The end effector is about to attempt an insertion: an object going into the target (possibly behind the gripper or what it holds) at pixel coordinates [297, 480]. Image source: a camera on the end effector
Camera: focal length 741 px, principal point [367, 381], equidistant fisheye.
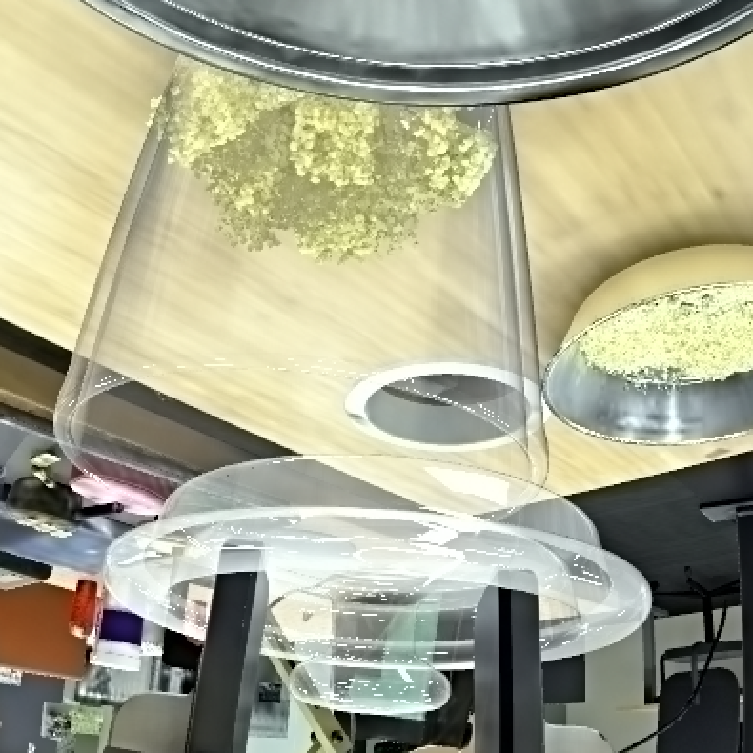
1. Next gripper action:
Swing the object's tail end 3° away from the viewer, pivoting on its leading end. Shift the object 15.0 mm to the left and 2.8 mm toward the viewer. Then slide it straight in.

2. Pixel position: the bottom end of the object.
[379, 540]

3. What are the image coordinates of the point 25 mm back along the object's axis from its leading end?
[369, 682]

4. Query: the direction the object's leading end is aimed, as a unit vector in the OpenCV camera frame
[0.07, -0.86, 0.51]

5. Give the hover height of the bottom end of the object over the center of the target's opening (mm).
9.0 mm

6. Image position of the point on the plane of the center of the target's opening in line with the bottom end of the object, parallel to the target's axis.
[381, 492]
